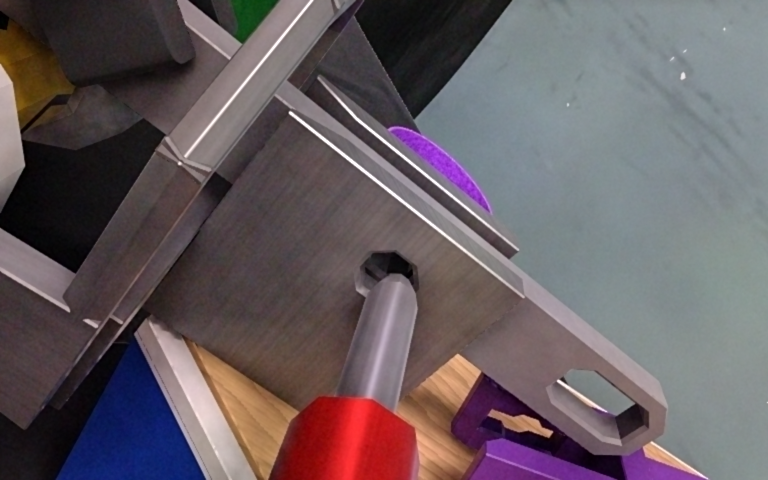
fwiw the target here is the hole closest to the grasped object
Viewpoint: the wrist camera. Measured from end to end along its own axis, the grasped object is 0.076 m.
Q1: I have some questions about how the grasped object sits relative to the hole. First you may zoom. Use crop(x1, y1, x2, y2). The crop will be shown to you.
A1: crop(330, 240, 510, 420)
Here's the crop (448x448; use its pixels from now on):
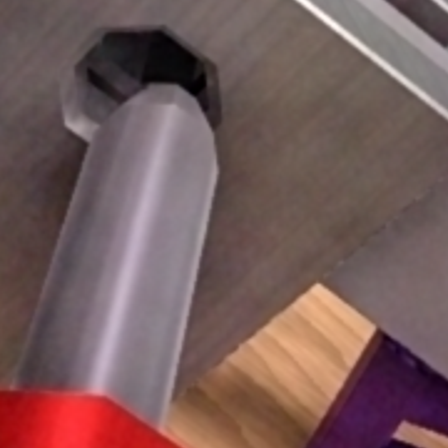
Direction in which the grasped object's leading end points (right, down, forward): [0.18, -0.55, 0.82]
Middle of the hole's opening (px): (140, 95)
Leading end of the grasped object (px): (167, 106)

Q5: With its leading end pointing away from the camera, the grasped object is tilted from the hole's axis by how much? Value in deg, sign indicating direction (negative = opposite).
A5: -4.4

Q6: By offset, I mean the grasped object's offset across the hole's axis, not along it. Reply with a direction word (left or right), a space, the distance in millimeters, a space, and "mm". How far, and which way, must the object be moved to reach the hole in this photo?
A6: left 2.0 mm

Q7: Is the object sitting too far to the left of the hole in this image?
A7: No
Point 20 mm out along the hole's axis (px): (95, 280)
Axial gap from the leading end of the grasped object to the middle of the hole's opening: 1.3 mm
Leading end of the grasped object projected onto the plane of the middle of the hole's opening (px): (169, 96)
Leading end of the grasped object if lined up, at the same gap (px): (138, 105)

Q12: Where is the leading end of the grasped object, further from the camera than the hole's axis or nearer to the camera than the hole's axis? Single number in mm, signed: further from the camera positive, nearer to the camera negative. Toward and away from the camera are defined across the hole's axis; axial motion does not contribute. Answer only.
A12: -0.4
